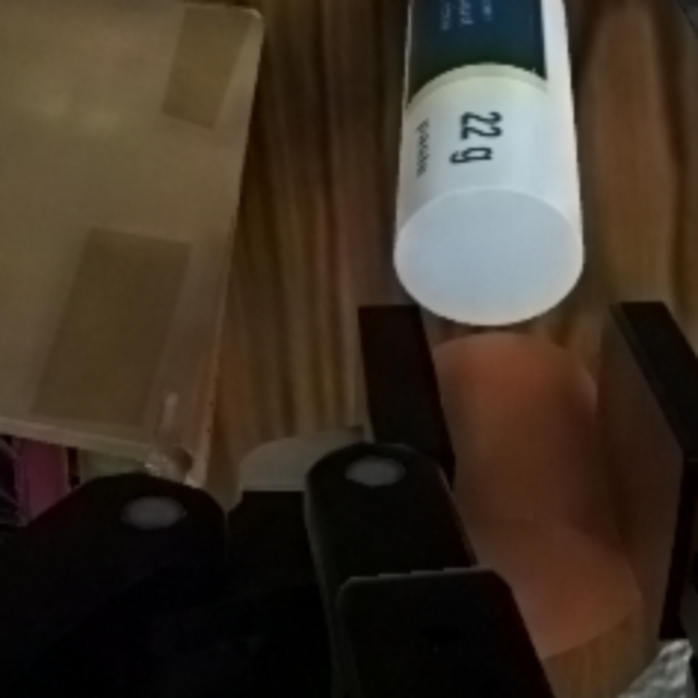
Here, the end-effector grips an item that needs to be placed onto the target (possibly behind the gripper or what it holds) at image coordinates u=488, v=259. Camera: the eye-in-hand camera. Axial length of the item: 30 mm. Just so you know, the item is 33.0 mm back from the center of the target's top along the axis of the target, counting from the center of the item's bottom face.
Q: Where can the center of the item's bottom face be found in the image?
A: (487, 416)
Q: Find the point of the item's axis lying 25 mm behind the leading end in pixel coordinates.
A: (512, 567)
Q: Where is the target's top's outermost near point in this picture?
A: (488, 186)
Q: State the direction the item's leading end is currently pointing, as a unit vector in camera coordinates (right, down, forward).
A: [0.02, -0.55, 0.83]
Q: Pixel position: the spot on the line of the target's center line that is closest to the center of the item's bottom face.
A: (486, 440)
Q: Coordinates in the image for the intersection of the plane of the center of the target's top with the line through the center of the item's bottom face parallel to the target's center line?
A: (488, 236)
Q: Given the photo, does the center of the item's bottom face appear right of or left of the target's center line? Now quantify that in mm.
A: 0.0 mm
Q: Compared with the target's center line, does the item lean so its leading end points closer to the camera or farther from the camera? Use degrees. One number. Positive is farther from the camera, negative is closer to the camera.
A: 6
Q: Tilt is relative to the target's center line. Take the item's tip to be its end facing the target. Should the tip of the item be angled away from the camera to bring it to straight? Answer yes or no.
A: no
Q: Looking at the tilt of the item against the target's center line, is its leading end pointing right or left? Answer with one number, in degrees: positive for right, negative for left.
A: -7
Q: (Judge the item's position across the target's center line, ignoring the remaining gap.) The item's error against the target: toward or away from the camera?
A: Toward
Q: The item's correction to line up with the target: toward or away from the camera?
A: Away
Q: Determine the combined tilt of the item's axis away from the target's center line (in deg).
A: 9 degrees
